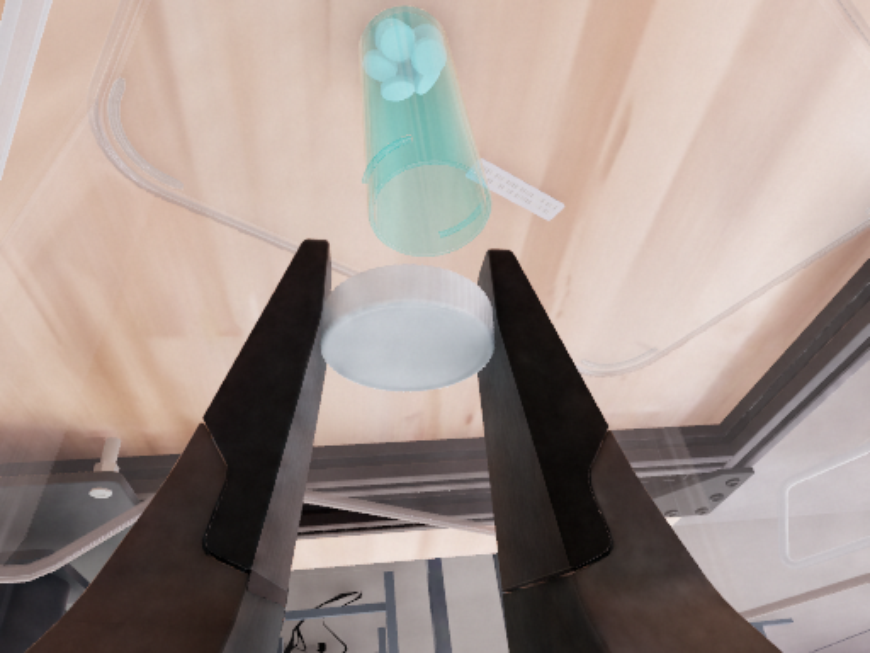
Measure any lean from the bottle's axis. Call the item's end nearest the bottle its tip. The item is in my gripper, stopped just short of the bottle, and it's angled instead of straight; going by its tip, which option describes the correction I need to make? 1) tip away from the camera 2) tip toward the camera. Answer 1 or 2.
1

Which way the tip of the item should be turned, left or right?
It should be turned to the left.

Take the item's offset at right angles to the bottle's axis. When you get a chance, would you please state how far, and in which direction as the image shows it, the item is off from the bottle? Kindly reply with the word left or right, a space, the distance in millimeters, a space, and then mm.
left 6 mm

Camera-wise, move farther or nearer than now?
Farther
